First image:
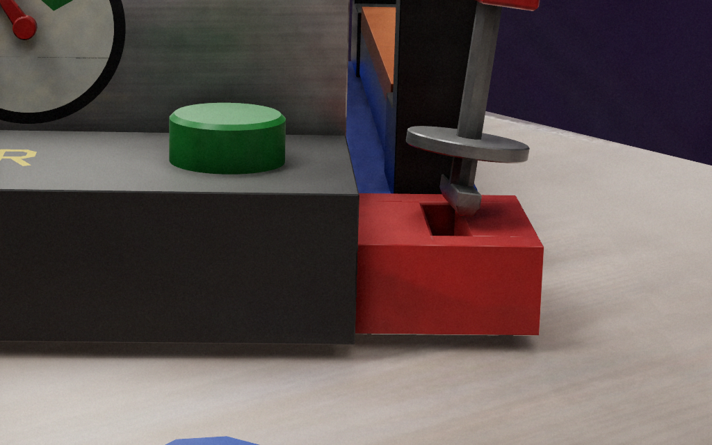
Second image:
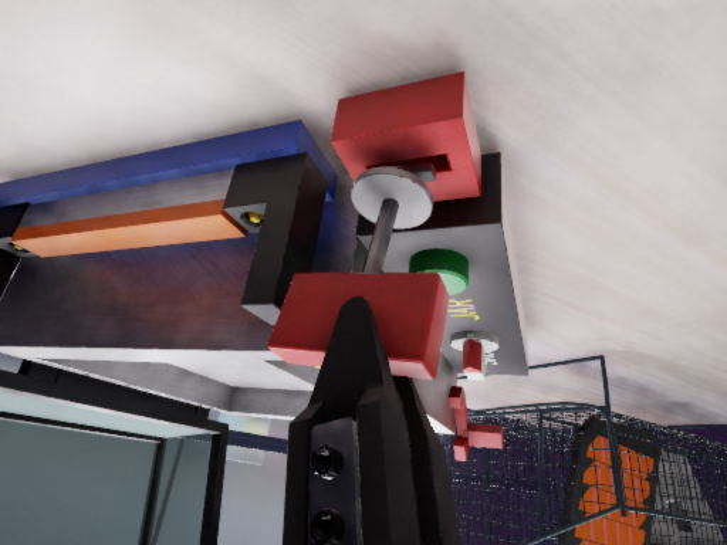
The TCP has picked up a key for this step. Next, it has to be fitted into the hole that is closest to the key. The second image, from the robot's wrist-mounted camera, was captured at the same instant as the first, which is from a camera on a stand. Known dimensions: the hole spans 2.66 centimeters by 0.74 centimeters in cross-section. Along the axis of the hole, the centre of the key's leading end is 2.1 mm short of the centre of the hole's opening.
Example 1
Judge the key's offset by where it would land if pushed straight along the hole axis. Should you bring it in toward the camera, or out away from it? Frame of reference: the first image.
In toward the camera
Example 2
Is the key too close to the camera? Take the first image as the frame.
No.
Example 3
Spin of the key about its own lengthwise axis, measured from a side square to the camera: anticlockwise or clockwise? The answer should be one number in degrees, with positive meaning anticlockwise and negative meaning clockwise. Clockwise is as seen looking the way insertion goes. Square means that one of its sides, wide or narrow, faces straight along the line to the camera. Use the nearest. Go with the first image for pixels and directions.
10
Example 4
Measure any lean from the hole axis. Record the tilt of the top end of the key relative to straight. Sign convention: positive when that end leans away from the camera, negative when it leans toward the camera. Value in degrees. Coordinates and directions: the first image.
6°
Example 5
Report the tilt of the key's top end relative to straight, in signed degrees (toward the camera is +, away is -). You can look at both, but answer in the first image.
-6°
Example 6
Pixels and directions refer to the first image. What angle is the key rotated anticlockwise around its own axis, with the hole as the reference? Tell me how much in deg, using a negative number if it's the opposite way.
2
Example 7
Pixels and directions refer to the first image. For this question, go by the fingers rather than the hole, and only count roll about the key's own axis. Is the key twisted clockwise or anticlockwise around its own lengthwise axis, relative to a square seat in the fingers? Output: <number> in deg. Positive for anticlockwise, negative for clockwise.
-6
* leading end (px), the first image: (457, 206)
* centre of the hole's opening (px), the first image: (445, 218)
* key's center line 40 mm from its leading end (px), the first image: (487, 19)
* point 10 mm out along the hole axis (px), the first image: (446, 172)
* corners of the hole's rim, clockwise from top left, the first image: (421, 202), (456, 202), (470, 235), (432, 235)
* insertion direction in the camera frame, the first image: [-0.03, 0.97, 0.26]
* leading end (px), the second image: (400, 168)
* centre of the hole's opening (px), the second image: (408, 168)
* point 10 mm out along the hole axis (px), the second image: (406, 192)
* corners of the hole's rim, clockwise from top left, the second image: (366, 166), (446, 154), (450, 170), (374, 180)
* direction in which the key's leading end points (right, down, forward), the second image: [0.24, -0.84, 0.49]
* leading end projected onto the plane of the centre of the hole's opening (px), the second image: (400, 163)
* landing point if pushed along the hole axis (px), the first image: (457, 216)
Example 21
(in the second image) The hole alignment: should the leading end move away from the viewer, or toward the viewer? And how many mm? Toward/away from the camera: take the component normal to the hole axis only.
away, 2 mm
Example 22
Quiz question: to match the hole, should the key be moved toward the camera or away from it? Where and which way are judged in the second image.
Away from it
